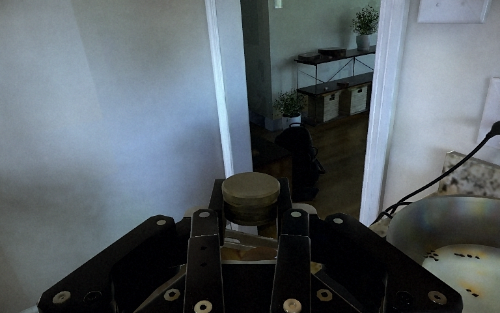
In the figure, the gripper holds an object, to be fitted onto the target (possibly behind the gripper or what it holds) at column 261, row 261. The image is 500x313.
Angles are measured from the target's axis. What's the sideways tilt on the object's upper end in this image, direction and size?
Right, 3°
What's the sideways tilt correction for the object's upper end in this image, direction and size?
Left, 3°
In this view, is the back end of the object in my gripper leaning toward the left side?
No
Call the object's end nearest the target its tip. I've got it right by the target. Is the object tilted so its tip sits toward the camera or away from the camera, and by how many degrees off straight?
Tip toward the camera, 5°
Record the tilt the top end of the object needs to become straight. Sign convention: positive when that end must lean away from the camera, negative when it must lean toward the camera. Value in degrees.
-5°
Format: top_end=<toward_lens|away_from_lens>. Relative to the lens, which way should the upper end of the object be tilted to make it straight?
top_end=toward_lens
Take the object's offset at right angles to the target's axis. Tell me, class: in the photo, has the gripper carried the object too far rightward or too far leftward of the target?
It has carried it too far leftward.
